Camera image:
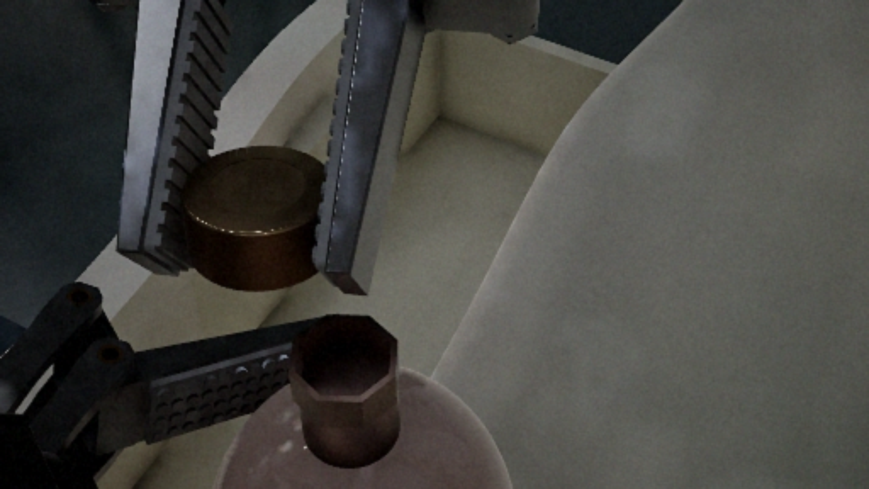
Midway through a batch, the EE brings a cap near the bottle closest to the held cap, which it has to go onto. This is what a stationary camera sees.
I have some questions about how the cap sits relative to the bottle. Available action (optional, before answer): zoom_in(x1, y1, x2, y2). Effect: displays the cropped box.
zoom_in(60, 109, 440, 489)
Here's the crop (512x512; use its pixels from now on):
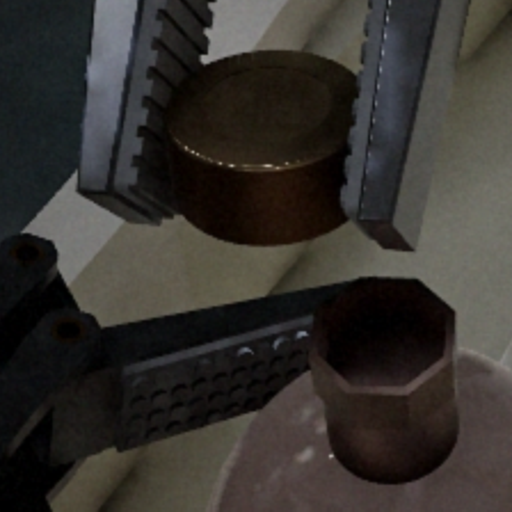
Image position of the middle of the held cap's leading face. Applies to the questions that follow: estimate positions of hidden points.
(274, 184)
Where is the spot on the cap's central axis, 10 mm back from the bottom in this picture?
(269, 129)
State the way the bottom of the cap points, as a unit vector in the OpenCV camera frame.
[-0.02, 0.78, 0.62]
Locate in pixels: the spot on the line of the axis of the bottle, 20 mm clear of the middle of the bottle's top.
(373, 252)
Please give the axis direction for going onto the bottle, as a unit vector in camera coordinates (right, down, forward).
[0.01, 0.67, 0.75]
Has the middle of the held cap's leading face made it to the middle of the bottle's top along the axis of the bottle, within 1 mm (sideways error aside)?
no
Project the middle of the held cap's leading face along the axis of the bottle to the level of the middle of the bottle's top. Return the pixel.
(293, 290)
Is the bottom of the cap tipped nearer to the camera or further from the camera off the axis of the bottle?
nearer
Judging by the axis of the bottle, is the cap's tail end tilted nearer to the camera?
no
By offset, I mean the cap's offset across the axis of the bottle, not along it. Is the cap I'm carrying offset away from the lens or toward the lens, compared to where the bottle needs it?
It's offset away from the lens.
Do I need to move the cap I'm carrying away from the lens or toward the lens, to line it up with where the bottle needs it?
I need to move it toward the lens.
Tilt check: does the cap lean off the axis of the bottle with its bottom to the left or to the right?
left
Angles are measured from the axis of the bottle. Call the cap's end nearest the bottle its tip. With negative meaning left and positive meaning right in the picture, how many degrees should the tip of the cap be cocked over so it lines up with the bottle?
3°
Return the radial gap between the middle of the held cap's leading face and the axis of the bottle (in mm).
16.9 mm
